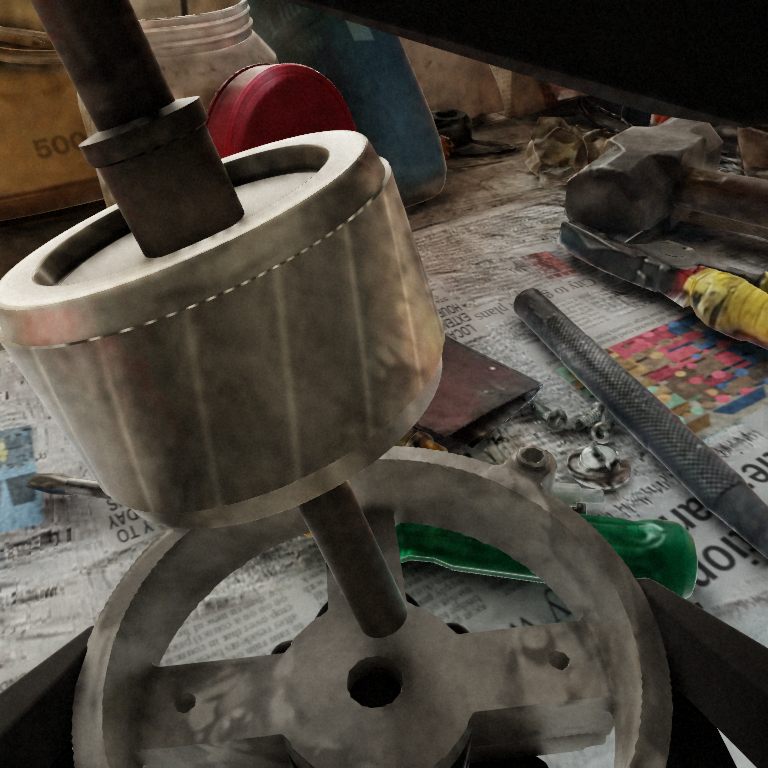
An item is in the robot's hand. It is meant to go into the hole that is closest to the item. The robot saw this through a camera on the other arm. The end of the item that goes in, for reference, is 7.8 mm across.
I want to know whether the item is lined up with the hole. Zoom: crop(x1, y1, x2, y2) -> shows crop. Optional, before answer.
crop(150, 430, 480, 760)
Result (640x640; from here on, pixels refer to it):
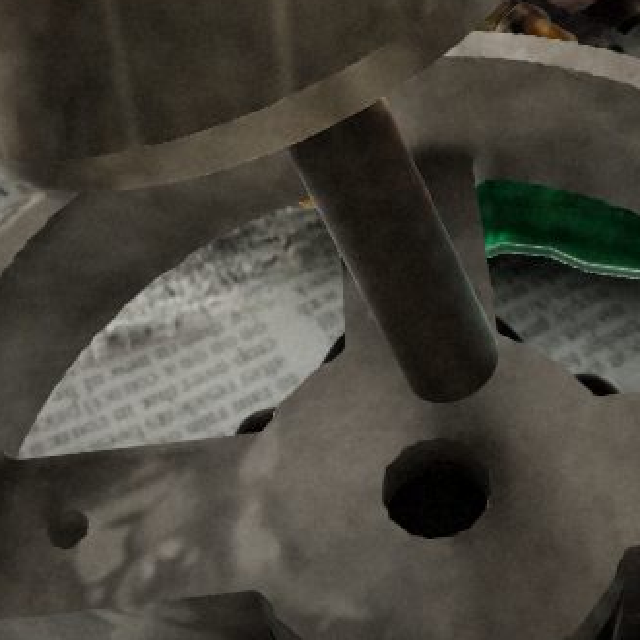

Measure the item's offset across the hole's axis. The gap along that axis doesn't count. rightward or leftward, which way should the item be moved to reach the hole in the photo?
leftward

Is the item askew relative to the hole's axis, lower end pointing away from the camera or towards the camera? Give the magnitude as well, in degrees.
Towards, 6°

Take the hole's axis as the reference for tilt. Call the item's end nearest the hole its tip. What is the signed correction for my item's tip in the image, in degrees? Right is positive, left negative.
-16°

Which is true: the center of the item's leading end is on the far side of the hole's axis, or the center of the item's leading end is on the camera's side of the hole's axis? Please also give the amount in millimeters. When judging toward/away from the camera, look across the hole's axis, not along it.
Far side, 7.9 mm

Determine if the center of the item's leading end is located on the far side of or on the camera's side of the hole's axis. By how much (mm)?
Far side, 7.9 mm
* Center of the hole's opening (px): [435, 487]
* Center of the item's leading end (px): [452, 362]
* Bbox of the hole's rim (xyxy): [382, 440, 489, 537]
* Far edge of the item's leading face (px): [451, 325]
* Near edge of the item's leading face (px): [454, 401]
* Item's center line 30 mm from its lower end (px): [313, 78]
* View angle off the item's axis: 45°
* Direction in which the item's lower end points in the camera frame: [0.32, 0.81, 0.49]
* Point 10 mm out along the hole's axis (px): [429, 408]
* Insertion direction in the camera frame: [0.04, 0.81, 0.58]
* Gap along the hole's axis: 4.5 mm
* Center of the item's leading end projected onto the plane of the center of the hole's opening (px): [455, 397]
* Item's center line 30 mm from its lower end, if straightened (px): [436, 83]
